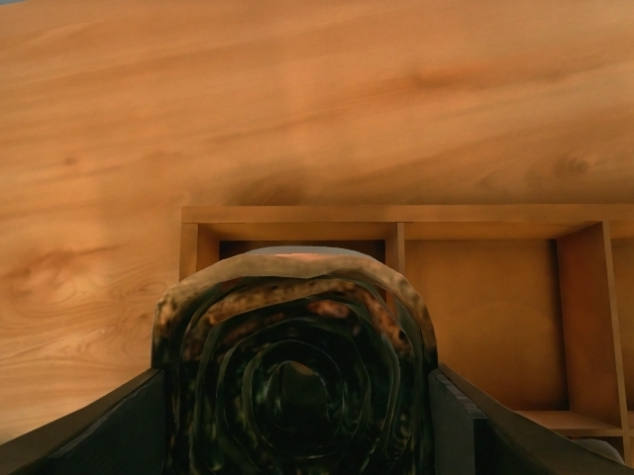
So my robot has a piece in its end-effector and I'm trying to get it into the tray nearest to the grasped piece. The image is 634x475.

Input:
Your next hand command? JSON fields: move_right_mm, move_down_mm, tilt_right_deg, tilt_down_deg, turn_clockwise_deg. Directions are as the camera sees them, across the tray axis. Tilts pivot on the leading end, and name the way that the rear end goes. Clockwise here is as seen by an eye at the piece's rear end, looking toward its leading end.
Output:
{"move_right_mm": -4.6, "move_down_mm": -10.7, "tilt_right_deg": 0, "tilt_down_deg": -13, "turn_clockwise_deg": 0}
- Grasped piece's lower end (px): [307, 351]
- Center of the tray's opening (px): [297, 322]
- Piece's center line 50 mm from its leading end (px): [300, 399]
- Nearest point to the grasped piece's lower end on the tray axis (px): [295, 322]
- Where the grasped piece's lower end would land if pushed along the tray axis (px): [308, 350]
